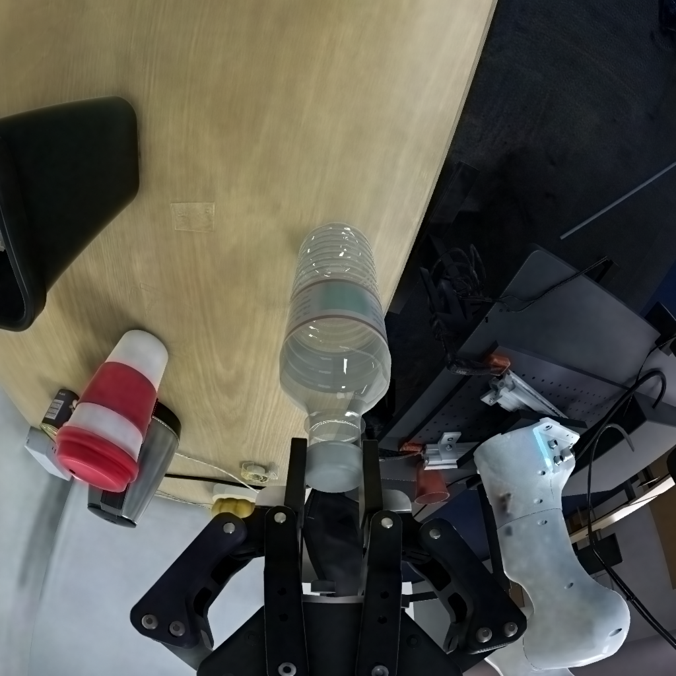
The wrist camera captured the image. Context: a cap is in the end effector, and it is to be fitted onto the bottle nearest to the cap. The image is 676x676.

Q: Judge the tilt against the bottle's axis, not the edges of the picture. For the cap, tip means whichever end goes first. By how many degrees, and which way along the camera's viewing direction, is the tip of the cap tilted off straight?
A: 6° away from the camera
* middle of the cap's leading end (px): [333, 457]
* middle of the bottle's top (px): [334, 433]
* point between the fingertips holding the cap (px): [333, 452]
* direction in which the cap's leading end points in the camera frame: [0.01, -0.61, 0.79]
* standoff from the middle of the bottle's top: 13.4 mm
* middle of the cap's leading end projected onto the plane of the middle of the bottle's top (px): [333, 433]
